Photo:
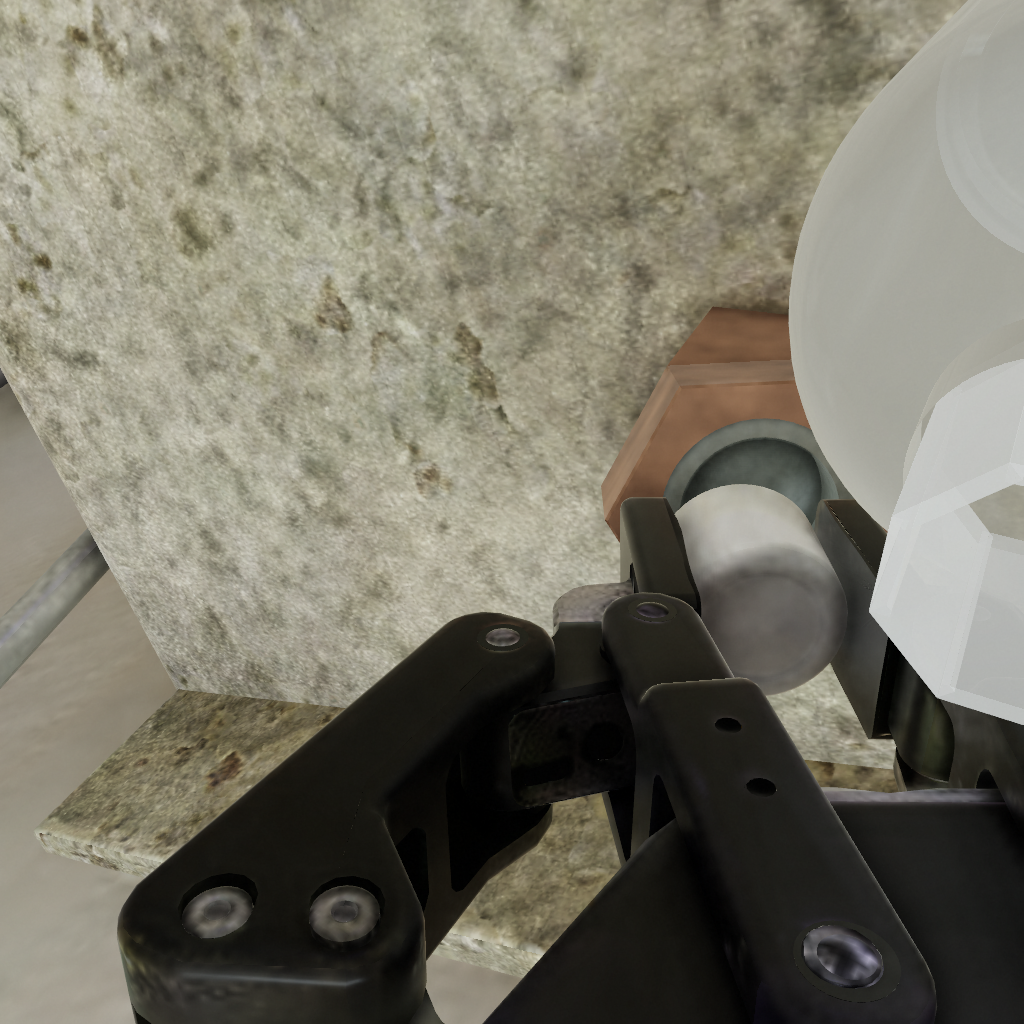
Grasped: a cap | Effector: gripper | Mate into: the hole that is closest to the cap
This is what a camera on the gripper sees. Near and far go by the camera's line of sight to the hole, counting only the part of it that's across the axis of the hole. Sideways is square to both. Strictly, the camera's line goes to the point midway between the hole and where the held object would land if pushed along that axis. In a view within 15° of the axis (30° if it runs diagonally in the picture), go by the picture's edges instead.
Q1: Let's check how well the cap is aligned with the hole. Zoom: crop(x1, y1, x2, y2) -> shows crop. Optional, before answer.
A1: crop(470, 310, 940, 780)
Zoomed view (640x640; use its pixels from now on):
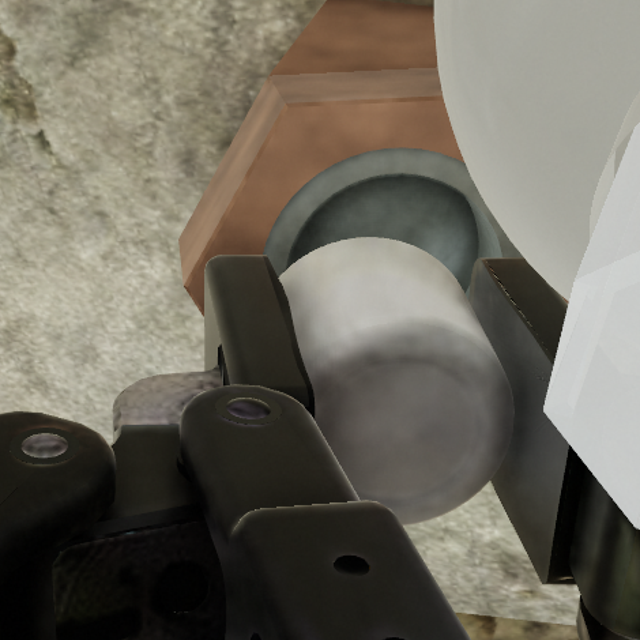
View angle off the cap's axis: 27.0°
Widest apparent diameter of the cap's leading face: 220 px
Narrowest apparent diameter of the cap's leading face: 192 px
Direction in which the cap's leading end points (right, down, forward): [0.04, -0.39, 0.92]
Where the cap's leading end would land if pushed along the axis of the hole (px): (336, 281)
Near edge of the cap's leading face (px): (313, 249)
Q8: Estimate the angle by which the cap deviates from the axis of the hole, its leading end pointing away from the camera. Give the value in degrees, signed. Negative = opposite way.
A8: -6.0
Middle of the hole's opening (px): (393, 278)
